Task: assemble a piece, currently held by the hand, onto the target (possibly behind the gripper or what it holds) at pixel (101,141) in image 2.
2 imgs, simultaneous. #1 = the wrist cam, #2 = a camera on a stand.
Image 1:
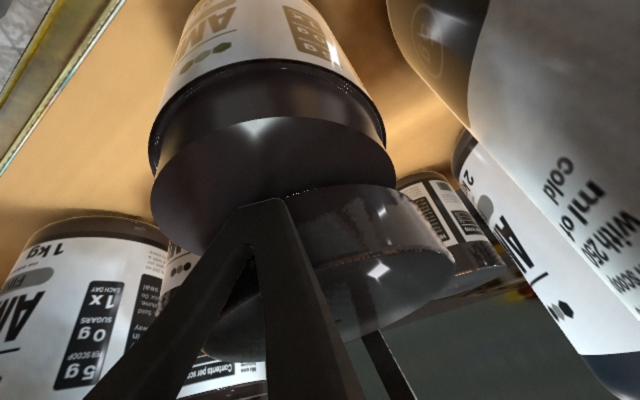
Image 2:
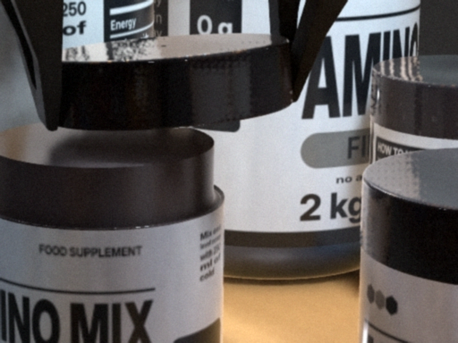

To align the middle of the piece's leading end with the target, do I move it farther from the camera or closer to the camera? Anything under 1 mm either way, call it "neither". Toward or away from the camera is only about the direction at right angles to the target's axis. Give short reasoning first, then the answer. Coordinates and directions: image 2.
Image 2: leading end at (169, 110), target at (101, 141)
Image 1: leading end at (320, 261), target at (285, 216)
Let g be the gap along the axis, d the offset away from image 2's camera, and s the offset to the right in image 2
s ≈ 25.4 mm
In image 2 it looks 11.4 mm out along the axis: 0.98 g + 0.22 d - 0.01 s = 11.4
In image 1 it looks 11.6 mm across the axis (right is positive): 1.0 d + 0.06 s = 11.6
Solving: g = 9.6 mm, d = 10.1 mm
Answer: closer
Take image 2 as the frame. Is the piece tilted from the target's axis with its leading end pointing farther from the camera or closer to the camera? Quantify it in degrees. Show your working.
If it were straight, the piece would be seen about 79° from end-on
It's seen about 82° from end-on
Its back end leans 82 - 79 = 3° farther from the camera, so its leading end points closer to the camera
Answer: closer, 3°
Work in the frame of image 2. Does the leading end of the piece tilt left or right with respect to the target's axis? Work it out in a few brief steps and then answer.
Leading end at (169, 110)
20 mm back along its center line: (165, 57)
If it were straight, that would be at (170, 58)
The difference has a component of 4.3 px left
At about 2.69 px/mm, that's 4.3 / 2.69 = 1.6 mm
Its back end leans asin(1.6 / 20) = 5° that way, so its leading end points right
Answer: right
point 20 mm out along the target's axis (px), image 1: (293, 267)
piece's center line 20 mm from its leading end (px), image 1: (333, 308)
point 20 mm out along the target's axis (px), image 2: (101, 88)
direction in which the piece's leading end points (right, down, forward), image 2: [0.07, 0.98, 0.18]
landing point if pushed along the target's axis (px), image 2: (169, 135)
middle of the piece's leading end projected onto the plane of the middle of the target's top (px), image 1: (315, 242)
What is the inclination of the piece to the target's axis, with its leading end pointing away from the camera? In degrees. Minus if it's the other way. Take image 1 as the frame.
5
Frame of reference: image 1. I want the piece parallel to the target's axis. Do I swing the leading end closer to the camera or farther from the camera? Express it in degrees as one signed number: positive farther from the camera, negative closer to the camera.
-5
